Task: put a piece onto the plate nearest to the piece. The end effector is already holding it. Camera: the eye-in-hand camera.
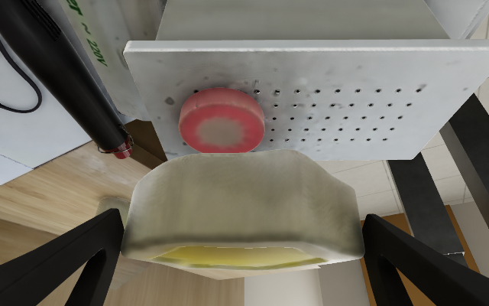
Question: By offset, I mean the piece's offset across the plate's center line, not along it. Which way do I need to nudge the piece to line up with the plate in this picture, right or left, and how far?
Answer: Right, 31 mm
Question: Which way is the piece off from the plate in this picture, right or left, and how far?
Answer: Left, 31 mm
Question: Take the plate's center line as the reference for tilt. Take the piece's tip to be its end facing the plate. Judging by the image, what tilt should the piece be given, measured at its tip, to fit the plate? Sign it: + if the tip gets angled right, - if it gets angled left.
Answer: -2°
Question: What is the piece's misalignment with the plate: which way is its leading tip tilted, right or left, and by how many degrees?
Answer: Right, 2 degrees
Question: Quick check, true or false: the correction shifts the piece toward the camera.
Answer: False
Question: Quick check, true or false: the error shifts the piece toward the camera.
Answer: True
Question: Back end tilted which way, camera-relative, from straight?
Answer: Away from the camera.
